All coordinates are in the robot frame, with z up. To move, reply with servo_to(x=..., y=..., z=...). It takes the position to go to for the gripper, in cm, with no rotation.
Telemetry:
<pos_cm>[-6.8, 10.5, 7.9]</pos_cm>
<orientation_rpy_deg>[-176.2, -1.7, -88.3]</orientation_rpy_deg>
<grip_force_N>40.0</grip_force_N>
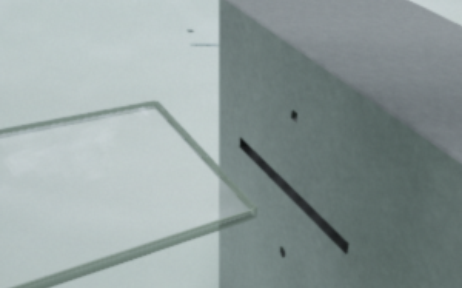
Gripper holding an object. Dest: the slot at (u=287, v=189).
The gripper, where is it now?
[-6.8, 10.5, 7.9]
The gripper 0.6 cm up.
servo_to(x=-6.8, y=10.5, z=8.5)
